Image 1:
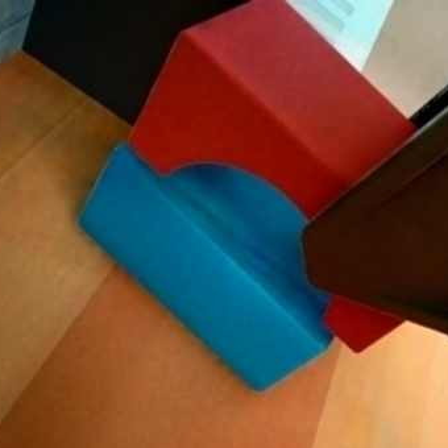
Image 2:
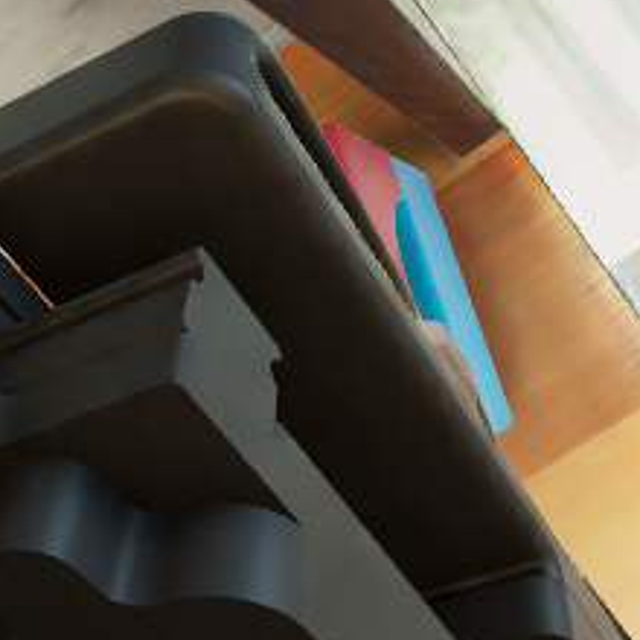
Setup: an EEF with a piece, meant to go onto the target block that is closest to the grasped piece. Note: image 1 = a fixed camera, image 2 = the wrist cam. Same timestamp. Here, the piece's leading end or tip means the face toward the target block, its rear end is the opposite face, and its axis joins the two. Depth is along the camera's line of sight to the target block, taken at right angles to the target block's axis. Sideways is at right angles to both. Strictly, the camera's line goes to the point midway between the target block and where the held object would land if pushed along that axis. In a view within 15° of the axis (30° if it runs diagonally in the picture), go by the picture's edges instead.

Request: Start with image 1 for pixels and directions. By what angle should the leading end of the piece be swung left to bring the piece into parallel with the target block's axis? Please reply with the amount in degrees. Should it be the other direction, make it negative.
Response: 1
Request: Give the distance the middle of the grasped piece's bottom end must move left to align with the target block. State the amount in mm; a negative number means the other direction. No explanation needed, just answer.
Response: 2.9
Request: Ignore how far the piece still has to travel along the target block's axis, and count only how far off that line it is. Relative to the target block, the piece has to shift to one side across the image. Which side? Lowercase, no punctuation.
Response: left
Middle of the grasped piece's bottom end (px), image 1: [280, 213]
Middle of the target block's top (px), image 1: [263, 212]
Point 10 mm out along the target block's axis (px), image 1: [287, 186]
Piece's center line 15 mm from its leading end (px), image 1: [318, 172]
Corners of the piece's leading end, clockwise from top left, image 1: [124, 144], [215, 89], [406, 269], [356, 357]
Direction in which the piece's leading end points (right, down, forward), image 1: [-0.55, 0.51, 0.67]
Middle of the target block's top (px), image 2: [362, 316]
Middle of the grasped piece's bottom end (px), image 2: [369, 328]
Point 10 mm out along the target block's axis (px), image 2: [344, 316]
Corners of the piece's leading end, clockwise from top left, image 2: [252, 210], [388, 150], [500, 461], [349, 511]
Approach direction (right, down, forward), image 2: [0.36, 0.09, 0.93]
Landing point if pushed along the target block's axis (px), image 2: [373, 328]
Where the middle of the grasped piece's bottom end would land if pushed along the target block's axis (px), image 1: [275, 219]
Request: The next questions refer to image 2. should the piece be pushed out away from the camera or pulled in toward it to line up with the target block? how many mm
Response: pushed out away from the camera, 2.2 mm
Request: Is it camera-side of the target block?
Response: Yes.
